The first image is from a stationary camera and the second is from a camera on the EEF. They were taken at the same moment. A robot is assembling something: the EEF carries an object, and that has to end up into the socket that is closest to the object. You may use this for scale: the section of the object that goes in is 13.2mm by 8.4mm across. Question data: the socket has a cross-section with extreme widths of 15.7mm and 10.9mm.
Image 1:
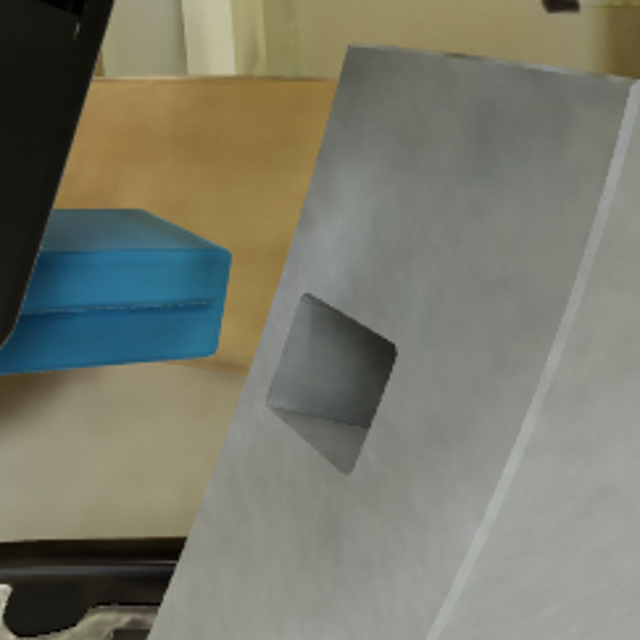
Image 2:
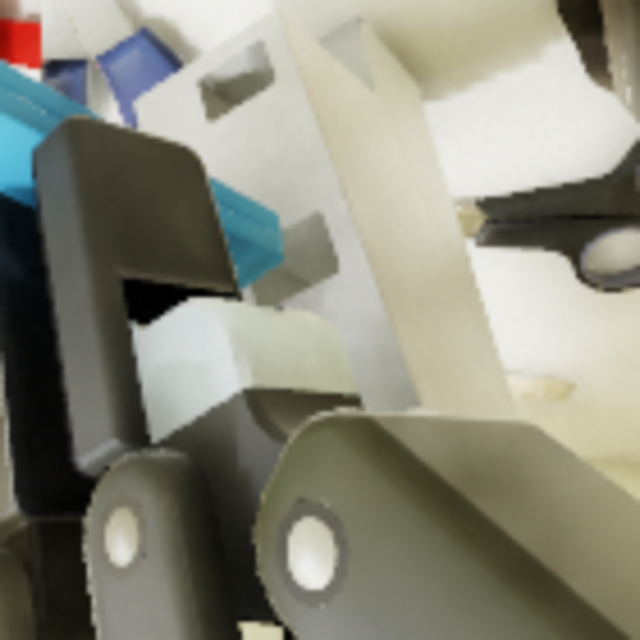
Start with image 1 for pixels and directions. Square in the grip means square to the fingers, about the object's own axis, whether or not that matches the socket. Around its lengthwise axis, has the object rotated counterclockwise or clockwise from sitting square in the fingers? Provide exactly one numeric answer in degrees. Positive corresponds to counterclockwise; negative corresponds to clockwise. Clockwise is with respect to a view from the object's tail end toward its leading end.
0.0
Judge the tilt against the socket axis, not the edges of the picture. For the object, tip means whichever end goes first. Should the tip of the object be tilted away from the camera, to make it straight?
No
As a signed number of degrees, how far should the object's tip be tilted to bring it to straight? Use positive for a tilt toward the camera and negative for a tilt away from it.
+7.9°
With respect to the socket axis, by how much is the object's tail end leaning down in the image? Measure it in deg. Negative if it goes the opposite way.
13.2
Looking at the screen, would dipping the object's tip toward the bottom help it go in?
Yes
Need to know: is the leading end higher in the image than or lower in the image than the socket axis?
higher
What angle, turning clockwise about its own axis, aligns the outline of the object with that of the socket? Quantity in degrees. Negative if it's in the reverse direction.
-0.9
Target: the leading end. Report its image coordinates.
(180, 278)
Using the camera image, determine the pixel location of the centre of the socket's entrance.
(326, 378)
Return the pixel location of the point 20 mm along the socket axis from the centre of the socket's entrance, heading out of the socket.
(108, 329)
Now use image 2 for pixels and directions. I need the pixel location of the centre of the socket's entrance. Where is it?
(289, 261)
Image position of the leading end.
(251, 259)
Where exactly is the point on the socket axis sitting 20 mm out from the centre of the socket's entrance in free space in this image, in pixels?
(216, 224)
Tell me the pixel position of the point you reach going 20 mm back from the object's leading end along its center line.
(141, 204)
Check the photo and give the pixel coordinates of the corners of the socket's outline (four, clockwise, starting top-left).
(241, 253), (321, 209), (342, 270), (258, 314)
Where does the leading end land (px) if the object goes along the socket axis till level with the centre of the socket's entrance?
(305, 285)
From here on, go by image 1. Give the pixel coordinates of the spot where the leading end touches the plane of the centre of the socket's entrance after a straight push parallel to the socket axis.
(337, 319)
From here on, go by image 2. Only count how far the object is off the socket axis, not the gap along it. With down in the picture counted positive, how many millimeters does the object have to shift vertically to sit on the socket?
-2.2 mm
